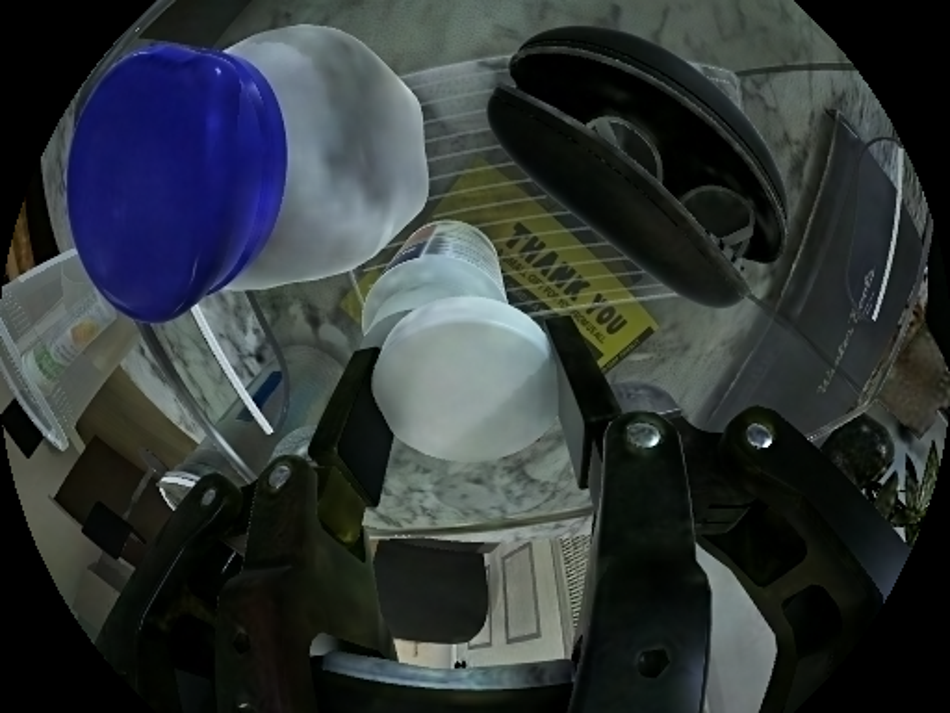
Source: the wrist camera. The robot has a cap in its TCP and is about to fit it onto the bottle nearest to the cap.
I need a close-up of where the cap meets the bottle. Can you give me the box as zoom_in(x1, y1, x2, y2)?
zoom_in(250, 140, 670, 560)
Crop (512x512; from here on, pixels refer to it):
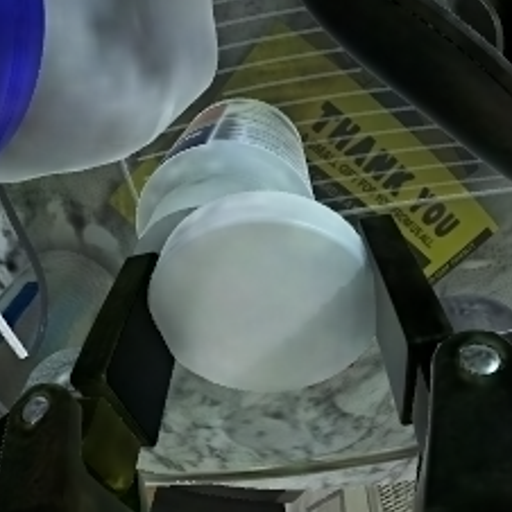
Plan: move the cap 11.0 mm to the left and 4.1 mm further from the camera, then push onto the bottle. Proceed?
Yes. It's already straight, so go ahead.
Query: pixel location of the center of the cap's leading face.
(265, 288)
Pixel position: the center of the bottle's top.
(215, 285)
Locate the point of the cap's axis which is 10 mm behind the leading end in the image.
(263, 320)
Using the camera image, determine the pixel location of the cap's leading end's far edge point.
(254, 359)
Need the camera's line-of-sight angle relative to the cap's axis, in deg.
39°
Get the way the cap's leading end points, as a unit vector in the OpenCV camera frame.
[0.01, -0.58, 0.82]
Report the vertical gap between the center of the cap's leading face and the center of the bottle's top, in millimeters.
4.5 mm
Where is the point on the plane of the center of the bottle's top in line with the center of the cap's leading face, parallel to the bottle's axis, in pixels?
(265, 276)
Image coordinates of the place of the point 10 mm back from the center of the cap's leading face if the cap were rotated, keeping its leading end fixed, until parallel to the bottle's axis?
(264, 320)
